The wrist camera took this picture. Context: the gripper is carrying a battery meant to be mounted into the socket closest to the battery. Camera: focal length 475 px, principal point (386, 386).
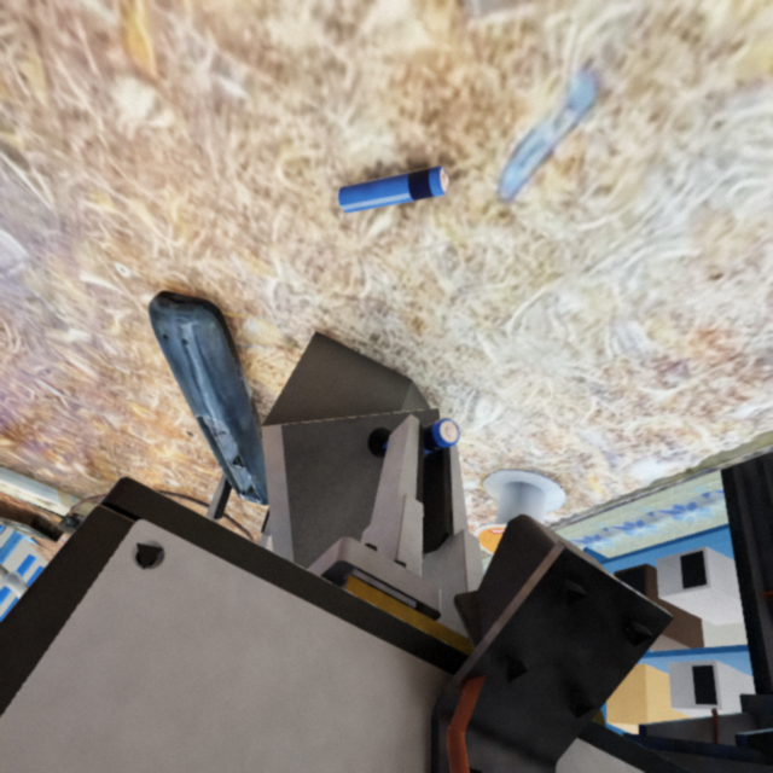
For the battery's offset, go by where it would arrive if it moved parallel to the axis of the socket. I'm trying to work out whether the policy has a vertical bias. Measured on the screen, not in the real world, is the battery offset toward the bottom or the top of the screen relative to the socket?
Bottom

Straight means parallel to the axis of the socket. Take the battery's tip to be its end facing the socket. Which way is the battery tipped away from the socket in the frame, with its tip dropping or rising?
dropping

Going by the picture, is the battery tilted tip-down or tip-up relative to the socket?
tip-down

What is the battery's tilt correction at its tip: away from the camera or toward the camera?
The tip needs 2° away from the camera.

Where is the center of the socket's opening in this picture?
(381, 442)

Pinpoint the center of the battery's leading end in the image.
(392, 452)

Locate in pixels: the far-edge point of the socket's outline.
(395, 443)

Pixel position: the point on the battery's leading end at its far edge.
(402, 452)

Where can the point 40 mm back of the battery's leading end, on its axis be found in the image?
(446, 432)

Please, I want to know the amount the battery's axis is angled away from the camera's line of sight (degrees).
31 degrees

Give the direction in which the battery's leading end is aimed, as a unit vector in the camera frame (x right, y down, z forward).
[-0.48, 0.29, 0.83]

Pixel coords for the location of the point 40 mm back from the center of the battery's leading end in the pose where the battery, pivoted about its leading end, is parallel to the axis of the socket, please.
(443, 455)

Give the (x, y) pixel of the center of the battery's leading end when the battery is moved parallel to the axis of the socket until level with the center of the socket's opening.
(387, 451)
